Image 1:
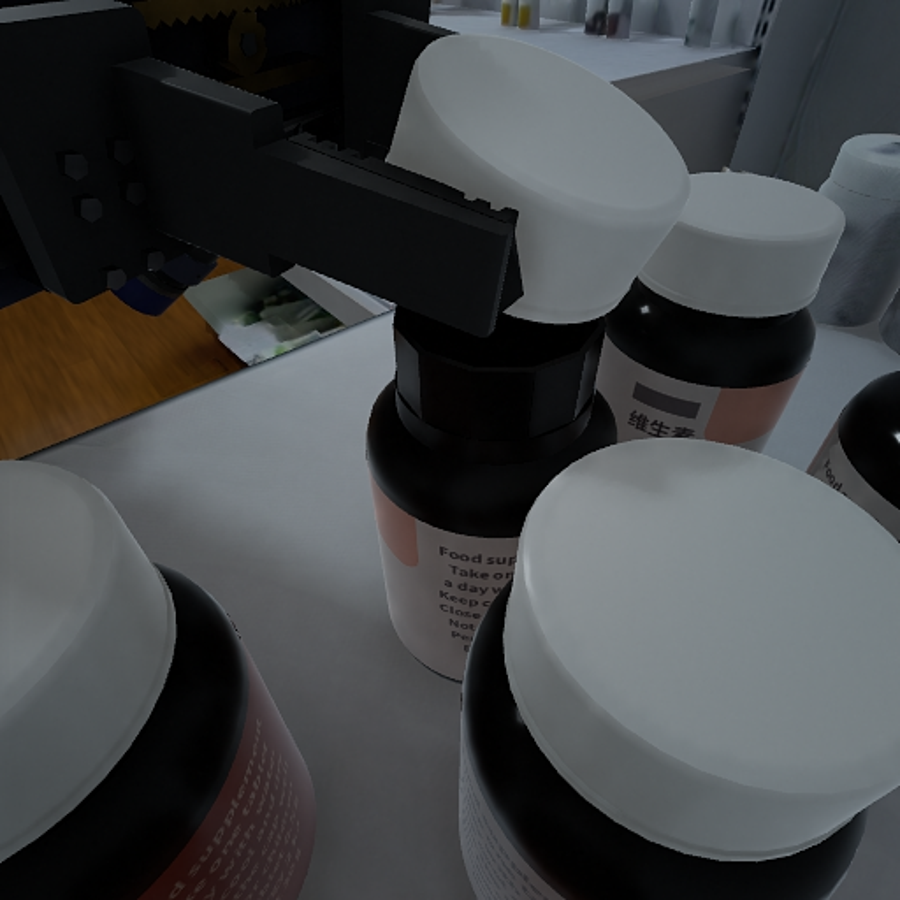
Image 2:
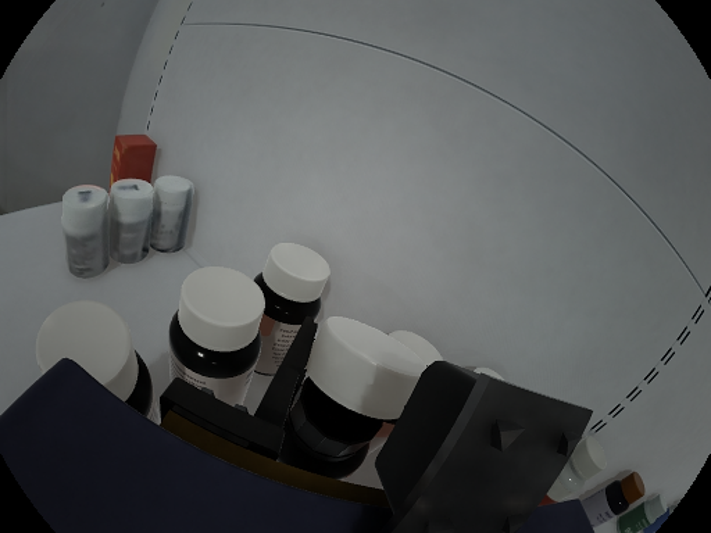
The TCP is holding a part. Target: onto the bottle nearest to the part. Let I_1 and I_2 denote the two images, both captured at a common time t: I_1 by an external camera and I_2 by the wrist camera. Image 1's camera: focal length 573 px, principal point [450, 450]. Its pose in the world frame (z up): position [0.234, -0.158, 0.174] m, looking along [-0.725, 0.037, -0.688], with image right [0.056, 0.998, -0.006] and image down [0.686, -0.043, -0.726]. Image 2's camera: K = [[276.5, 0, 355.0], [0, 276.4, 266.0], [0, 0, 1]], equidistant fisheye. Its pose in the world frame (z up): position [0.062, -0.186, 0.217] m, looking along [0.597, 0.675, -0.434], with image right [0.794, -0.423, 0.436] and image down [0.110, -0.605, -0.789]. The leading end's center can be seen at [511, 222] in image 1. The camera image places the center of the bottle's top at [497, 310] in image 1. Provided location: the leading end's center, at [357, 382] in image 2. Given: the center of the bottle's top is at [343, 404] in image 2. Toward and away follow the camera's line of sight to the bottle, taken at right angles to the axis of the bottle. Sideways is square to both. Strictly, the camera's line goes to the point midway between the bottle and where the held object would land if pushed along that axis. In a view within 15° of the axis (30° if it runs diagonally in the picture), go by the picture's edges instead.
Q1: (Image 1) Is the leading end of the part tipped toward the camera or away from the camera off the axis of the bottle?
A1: away
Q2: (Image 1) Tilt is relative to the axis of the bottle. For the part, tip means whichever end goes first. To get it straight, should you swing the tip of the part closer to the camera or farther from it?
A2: closer
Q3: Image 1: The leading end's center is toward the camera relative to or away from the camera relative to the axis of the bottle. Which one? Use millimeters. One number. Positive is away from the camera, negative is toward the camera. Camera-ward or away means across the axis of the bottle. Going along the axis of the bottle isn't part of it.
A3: 1.2
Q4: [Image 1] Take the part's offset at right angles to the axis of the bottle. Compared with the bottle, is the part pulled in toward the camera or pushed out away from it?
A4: Pushed out
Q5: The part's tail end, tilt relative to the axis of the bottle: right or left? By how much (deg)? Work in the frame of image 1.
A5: right, 20°
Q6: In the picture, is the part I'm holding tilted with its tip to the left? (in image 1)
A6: Yes
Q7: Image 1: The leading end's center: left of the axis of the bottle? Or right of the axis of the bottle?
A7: right
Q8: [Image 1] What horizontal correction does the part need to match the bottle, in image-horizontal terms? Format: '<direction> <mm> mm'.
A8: left 1.5 mm
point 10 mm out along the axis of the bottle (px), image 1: [500, 262]
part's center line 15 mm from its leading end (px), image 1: [549, 143]
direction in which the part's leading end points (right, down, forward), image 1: [-0.32, 0.52, 0.79]
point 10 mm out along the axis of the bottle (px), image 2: [353, 393]
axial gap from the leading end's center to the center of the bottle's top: 17.0 mm
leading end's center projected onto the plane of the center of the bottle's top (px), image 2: [340, 401]
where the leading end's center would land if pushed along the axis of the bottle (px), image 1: [505, 307]
